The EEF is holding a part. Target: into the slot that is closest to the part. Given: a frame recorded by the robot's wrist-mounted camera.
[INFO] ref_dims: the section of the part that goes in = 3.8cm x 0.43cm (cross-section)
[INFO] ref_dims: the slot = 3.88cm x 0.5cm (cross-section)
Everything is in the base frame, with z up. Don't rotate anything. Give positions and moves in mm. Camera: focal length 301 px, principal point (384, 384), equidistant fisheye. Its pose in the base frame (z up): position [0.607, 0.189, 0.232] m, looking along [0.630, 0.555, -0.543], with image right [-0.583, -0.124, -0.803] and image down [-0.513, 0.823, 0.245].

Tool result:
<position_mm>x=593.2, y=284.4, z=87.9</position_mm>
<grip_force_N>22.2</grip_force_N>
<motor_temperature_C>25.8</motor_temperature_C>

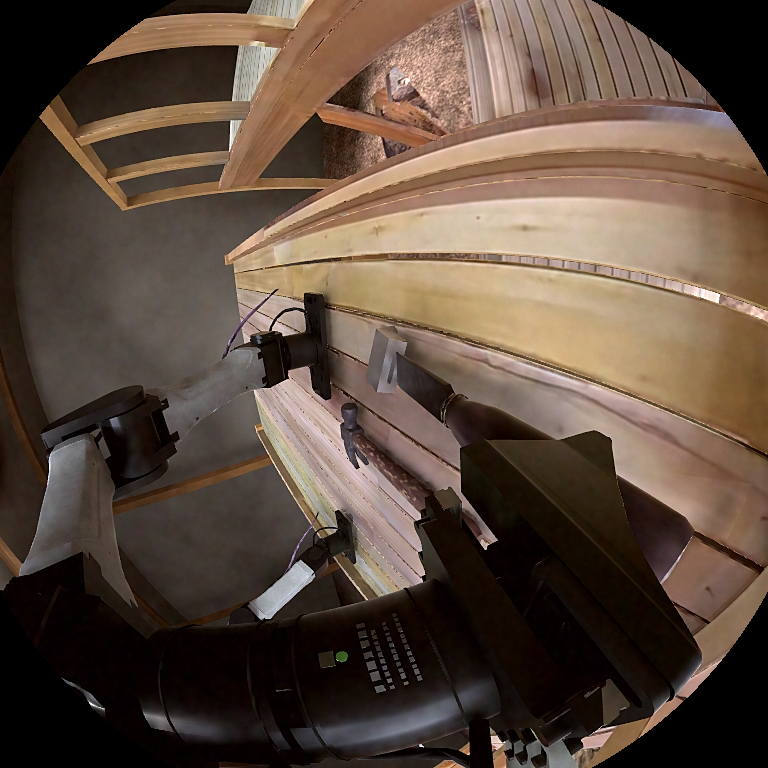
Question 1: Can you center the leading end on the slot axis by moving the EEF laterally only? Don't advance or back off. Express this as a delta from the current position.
x=1.3, y=0.5, z=4.1
